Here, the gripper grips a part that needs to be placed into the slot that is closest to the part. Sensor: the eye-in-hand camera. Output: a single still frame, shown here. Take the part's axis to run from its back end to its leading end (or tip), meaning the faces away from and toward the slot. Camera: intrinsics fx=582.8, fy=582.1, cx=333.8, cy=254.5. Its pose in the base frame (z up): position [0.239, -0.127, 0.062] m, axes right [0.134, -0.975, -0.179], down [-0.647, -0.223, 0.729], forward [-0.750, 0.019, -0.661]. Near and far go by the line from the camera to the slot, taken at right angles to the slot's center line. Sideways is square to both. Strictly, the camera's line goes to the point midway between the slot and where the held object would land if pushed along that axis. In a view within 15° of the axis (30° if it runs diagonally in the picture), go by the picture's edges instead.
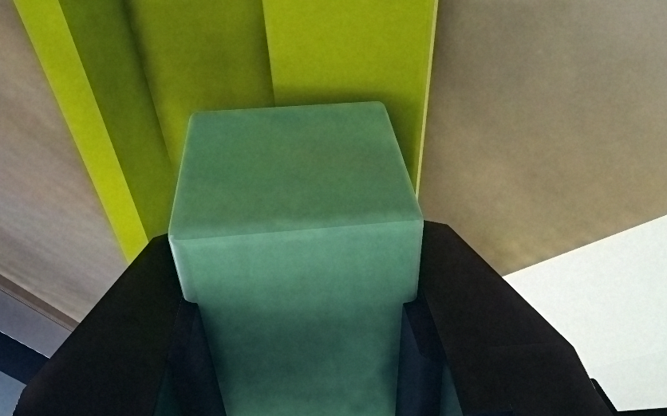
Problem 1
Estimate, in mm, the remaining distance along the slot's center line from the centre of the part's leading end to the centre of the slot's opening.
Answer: 9.7 mm
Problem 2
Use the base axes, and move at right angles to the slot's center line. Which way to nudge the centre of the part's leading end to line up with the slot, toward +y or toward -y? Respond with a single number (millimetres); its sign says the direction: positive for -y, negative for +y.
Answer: -22.0
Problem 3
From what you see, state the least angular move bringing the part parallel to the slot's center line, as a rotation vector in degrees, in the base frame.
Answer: [-14, -9, 0]
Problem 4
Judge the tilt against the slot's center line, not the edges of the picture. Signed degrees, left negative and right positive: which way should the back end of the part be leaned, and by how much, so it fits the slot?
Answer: -11°
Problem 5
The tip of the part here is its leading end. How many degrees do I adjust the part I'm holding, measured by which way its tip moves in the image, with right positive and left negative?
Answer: 11°
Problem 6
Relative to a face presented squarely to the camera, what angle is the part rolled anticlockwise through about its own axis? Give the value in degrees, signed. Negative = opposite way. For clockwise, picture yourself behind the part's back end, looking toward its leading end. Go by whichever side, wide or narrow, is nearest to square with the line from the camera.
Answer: +1
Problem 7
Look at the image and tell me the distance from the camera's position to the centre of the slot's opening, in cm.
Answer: 10.9 cm
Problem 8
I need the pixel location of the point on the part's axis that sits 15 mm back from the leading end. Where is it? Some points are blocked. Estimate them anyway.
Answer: (303, 322)
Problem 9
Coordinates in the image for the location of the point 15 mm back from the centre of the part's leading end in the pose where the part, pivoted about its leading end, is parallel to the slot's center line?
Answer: (280, 329)
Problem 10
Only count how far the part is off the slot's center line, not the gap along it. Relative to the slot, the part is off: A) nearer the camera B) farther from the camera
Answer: B
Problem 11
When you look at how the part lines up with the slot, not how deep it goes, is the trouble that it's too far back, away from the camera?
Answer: Yes
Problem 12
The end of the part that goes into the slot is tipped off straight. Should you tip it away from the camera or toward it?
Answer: toward
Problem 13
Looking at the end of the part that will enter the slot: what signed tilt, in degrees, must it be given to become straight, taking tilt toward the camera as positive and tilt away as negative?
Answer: 13°
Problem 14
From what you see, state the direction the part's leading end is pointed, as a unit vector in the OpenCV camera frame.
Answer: [-0.08, -0.65, 0.76]
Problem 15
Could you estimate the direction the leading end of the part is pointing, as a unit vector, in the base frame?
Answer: [-0.16, 0.24, -0.96]
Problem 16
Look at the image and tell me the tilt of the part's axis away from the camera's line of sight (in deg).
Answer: 41
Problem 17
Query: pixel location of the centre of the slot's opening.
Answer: (197, 158)
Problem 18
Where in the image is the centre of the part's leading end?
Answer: (300, 261)
